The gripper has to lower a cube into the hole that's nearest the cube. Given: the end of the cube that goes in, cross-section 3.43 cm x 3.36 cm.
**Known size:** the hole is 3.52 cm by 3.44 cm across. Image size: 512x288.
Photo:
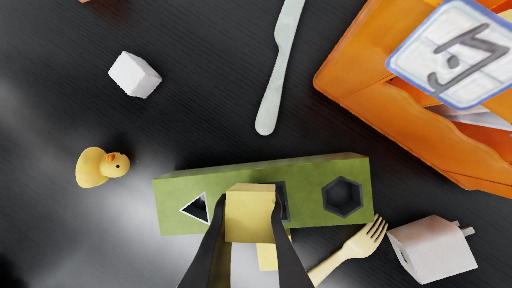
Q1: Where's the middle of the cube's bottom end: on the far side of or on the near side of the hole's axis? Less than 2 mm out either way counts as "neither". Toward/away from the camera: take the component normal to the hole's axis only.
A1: near side
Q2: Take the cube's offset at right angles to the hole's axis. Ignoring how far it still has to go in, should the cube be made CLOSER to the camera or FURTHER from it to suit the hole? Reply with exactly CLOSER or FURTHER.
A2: FURTHER
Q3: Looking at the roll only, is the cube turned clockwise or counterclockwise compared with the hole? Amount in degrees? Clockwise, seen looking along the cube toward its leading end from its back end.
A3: clockwise, 7.2°
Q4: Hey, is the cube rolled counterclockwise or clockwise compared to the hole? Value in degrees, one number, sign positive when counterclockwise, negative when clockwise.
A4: -7.2
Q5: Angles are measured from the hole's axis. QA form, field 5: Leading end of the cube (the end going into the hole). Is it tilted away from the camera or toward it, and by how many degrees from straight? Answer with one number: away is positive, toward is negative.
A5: 8.5°
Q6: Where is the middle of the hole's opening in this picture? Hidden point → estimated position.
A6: [266, 203]
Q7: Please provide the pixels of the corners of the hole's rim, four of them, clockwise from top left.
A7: [245, 187], [283, 183], [287, 219], [250, 222]
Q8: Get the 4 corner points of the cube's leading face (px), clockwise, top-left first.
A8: [236, 182], [275, 184], [275, 224], [236, 221]
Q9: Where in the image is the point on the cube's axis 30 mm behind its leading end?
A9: [251, 214]
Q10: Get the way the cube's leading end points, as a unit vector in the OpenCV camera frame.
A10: [0.10, 0.08, 0.99]
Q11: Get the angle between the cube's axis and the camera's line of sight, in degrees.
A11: 16.0°
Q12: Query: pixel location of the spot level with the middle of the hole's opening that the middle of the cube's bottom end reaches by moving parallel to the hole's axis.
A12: [257, 197]
